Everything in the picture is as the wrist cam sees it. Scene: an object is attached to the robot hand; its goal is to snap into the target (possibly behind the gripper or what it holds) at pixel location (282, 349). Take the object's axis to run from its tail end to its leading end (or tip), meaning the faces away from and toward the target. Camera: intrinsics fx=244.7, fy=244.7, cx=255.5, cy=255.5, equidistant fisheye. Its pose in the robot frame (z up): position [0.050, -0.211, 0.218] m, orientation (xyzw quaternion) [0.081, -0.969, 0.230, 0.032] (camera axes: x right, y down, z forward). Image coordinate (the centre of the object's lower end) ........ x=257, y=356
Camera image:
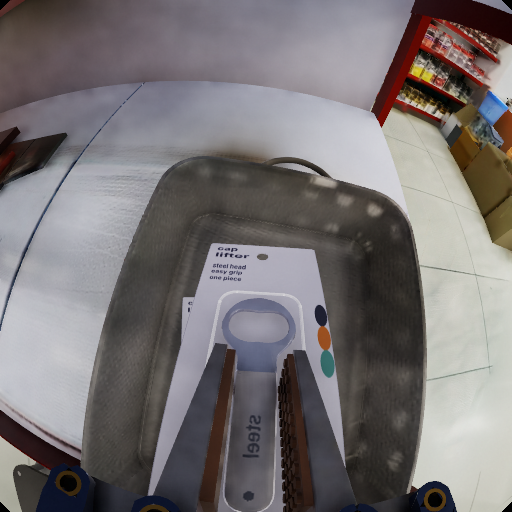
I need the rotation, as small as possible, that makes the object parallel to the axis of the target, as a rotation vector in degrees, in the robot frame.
[-24, -7, 0]

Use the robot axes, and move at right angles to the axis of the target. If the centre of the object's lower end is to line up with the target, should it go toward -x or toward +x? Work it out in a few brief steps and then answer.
Move to the right ≈ 20.4 mm, along [-0.99, -0.14, 0.00]
Move toward the bottom of the picture ≈ -6.5 mm, along [-0.14, 0.99, 0.00]
x: 20.4 × -0.99 + -6.5 × -0.14 = -19.3 mm
Final answer: -x

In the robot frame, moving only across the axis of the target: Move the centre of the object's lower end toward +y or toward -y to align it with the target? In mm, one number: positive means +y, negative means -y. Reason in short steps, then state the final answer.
Move to the right ≈ 20.4 mm, along [-0.99, -0.14, 0.00]
Move toward the bottom of the picture ≈ -6.5 mm, along [-0.14, 0.99, 0.00]
y: 20.4 × -0.14 + -6.5 × 0.99 = -9.3 mm
Final answer: -9.3

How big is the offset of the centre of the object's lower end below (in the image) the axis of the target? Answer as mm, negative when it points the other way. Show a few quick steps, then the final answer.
Leading end at x=257, y=356, target at x=282, y=349
Gap along the axis ≈ 41.8 mm
Pushed straight in, it lands at x=249, y=360
Its miss has a component of 10.3 px toward the bottom of the picture
Scale that way ≈ 1.59 px/mm
Offset = 10.3 / 1.59 = 6.5 mm
Final answer: 6.5

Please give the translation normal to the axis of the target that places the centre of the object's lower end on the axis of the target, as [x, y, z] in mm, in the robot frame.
[-19.2, -9.3, 0.0]

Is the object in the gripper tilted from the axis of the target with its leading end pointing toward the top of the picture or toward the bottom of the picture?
down

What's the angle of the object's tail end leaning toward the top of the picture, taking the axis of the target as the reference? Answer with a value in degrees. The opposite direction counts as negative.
25

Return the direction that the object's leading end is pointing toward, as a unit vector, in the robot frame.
[-0.11, 0.41, -0.91]
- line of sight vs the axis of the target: 13°
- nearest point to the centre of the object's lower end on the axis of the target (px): x=301, y=342
